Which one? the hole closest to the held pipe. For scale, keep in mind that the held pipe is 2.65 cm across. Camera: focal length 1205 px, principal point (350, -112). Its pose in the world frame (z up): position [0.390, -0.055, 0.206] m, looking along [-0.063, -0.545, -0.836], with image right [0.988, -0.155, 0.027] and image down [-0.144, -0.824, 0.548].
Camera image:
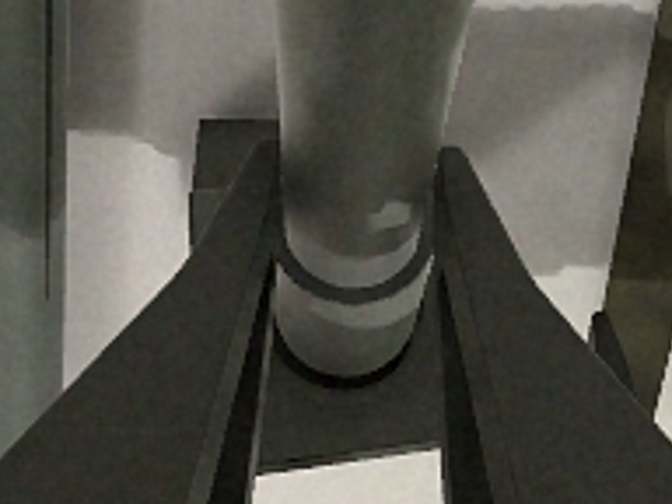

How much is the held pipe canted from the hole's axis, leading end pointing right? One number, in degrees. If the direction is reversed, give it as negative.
5

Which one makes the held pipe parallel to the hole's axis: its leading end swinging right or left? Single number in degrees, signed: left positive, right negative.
5

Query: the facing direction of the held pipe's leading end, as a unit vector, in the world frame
[-0.16, -0.91, -0.39]

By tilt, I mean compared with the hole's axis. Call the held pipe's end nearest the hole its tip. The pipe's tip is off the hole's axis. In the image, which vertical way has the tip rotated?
Down

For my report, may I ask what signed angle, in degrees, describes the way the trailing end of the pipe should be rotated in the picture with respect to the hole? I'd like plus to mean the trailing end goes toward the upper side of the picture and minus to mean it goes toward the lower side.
-4°

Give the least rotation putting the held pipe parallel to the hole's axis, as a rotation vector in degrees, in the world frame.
[4, 1, -5]

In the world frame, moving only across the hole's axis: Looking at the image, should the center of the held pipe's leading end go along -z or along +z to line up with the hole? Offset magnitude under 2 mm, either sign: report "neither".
neither

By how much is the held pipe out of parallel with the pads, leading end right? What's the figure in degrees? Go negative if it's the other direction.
-1
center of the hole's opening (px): (342, 302)
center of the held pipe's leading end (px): (345, 301)
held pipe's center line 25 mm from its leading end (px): (349, 261)
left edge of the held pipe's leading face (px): (274, 301)
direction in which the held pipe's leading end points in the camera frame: [-0.03, 0.55, 0.83]

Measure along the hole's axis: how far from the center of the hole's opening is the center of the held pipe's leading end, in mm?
Unclear from nearly end-on: probably 0 to 24 mm. A look from the side would settle it.
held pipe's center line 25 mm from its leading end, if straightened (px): (363, 271)
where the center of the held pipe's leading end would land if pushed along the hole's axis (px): (343, 304)
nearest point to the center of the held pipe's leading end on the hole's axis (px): (344, 299)
